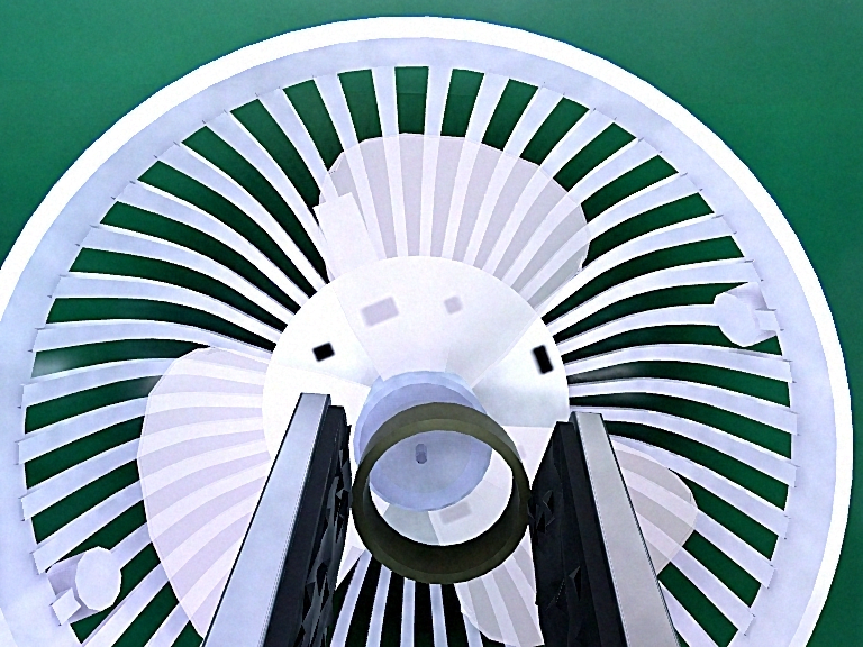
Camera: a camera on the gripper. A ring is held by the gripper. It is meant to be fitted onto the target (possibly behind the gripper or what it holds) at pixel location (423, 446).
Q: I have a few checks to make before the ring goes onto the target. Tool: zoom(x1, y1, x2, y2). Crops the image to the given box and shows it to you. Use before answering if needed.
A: zoom(290, 347, 590, 647)
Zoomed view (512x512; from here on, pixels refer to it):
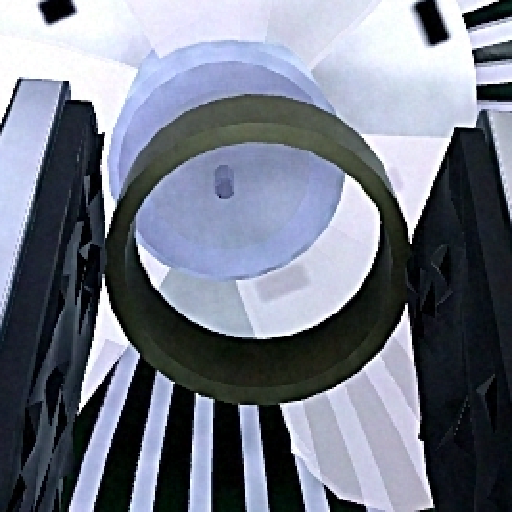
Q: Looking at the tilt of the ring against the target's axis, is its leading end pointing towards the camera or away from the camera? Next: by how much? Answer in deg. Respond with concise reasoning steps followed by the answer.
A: Leading end at (257, 228)
10 mm back along its center line: (258, 284)
If it were straight, that would be at (264, 272)
The difference has a component of 11.9 px away from the camera
At about 10.89 px/mm, that's 11.9 / 10.89 = 1.1 mm
Its rear end leans asin(1.1 / 10) = 6° that way, so its leading end points towards the camera
Answer: Towards, 6°
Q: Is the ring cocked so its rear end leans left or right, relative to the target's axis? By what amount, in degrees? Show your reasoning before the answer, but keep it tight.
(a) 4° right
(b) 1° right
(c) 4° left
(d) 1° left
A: Leading end at (257, 228)
10 mm back along its center line: (258, 284)
If it were straight, that would be at (264, 272)
The difference has a component of 7.9 px left
At about 11.22 px/mm, that's 7.9 / 11.22 = 0.7 mm
Its rear end leans asin(0.7 / 10) = 4° that way, so its leading end points right
Answer: c
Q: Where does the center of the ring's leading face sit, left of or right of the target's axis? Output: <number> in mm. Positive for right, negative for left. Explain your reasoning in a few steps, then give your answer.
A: Leading end at (257, 228), target at (228, 169)
Gap along the axis ≈ 19.9 mm
Pushed straight on, it lands at (247, 166)
Its miss has a component of 18.7 px right
Scale that way ≈ 8.0 px/mm
Offset = 18.7 / 8.0 = 2.3 mm
Answer: 2.3
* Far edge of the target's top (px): (243, 282)
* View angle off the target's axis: 18°
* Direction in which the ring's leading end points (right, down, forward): [0.01, -0.18, 0.98]
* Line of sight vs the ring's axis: 28°
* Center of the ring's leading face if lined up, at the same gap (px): (234, 232)
